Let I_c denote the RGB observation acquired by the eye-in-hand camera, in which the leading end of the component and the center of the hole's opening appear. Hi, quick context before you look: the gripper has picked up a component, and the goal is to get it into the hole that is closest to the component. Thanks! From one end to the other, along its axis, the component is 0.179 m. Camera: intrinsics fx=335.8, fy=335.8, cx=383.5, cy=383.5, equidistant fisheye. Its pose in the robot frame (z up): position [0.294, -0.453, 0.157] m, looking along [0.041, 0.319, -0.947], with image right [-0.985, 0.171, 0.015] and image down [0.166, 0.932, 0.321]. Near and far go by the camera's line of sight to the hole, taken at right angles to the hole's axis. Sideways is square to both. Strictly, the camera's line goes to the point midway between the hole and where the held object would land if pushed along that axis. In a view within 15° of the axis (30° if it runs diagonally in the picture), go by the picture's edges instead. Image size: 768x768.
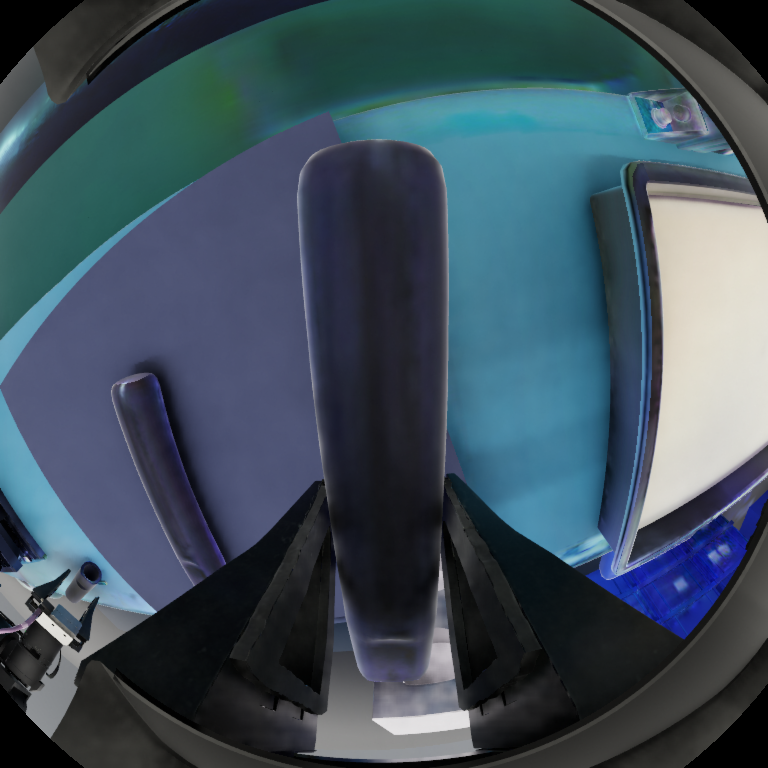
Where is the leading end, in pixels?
(393, 656)
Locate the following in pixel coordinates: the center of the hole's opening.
(429, 657)
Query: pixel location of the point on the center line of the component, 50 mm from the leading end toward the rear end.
(390, 598)
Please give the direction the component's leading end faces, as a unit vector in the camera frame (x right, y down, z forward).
[0.04, 0.95, 0.30]
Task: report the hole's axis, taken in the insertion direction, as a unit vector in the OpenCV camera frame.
[0.26, 0.91, 0.31]
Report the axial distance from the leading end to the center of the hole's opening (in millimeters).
8 mm
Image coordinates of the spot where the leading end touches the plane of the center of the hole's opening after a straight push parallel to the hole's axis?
(397, 662)
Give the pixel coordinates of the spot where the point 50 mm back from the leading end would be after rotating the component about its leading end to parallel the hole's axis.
(358, 602)
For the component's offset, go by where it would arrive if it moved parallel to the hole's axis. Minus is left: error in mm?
-14 mm
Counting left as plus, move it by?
-14 mm
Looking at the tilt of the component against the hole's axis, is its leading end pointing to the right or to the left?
Left
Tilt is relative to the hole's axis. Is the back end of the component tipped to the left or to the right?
right
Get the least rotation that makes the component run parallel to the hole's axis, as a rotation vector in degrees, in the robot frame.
[-1, 0, 13]
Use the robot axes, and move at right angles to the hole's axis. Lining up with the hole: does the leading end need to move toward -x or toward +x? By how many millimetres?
-x, 15 mm
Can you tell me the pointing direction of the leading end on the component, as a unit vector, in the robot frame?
[0.13, 0.99, 0.02]
